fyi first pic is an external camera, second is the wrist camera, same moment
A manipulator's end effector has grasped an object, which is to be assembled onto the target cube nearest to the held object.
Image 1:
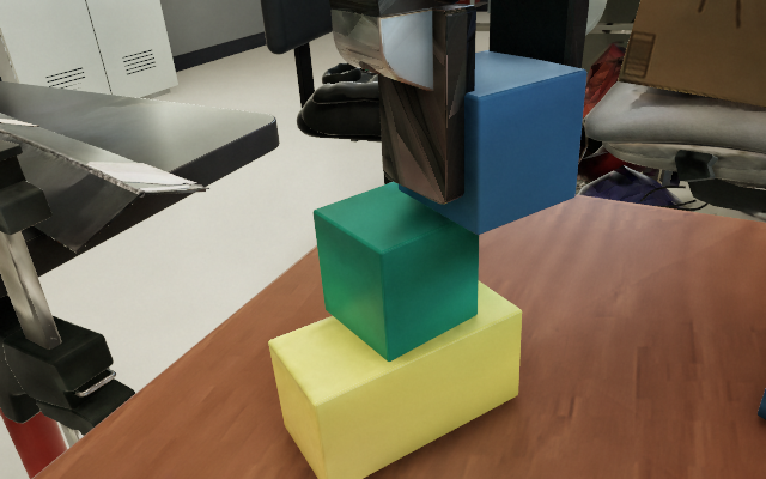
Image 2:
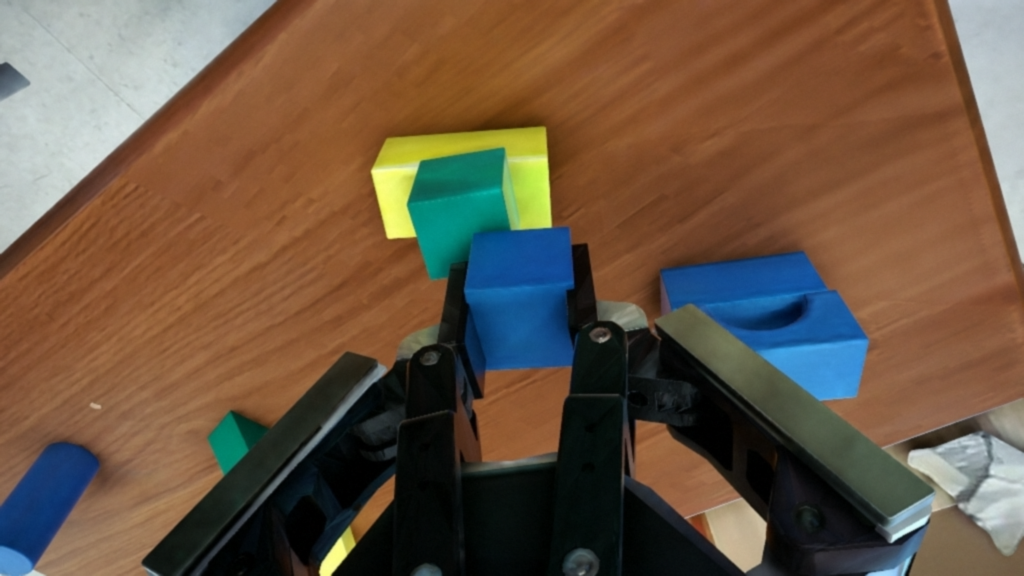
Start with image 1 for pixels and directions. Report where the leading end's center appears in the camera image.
x=483, y=194
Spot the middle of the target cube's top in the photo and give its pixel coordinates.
x=394, y=210
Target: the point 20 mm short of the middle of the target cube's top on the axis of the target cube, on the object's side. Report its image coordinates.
x=389, y=129
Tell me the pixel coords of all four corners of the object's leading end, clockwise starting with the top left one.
x=397, y=190, x=488, y=160, x=576, y=198, x=477, y=237
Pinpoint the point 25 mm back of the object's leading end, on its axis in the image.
x=485, y=88
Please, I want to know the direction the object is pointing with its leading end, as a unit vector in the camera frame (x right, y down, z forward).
[0.07, 0.87, 0.49]
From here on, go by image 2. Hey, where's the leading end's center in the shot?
x=525, y=269
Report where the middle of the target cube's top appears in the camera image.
x=464, y=237
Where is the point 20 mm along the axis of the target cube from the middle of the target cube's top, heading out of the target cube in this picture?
x=458, y=275
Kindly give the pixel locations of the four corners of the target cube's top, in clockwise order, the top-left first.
x=404, y=203, x=502, y=188, x=519, y=269, x=429, y=281
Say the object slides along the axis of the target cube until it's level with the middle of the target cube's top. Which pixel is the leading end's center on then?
x=525, y=264
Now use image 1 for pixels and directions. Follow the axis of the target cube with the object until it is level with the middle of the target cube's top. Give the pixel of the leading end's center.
x=483, y=205
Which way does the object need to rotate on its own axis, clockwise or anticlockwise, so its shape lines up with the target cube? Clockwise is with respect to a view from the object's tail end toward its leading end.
Anticlockwise
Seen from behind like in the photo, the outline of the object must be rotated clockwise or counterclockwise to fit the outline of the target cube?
counterclockwise
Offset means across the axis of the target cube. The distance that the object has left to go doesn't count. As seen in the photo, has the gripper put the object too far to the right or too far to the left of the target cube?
It has put it too far to the right.
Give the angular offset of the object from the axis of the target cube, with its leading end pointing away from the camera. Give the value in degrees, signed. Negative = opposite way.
0
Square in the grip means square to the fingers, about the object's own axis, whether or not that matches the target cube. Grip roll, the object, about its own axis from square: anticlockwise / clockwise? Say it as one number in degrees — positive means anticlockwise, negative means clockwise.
-6
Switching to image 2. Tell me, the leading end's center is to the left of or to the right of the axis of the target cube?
Right
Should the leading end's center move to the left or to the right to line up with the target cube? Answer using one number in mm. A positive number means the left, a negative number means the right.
19.5
